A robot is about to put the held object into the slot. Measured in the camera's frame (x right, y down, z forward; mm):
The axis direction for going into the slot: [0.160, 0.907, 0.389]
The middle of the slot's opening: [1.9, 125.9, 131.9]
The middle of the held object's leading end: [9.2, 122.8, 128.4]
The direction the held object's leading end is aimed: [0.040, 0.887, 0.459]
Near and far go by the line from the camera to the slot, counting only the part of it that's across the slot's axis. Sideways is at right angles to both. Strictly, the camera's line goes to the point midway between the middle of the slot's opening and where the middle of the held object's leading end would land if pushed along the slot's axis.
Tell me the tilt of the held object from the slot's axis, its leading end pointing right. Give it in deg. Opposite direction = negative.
-5
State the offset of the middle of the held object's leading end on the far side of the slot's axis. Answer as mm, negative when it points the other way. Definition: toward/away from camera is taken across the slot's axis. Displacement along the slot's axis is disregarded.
-4.2
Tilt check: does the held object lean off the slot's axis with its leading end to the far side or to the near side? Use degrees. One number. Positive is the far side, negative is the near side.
6
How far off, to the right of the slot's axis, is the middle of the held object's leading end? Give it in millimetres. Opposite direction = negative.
7.0
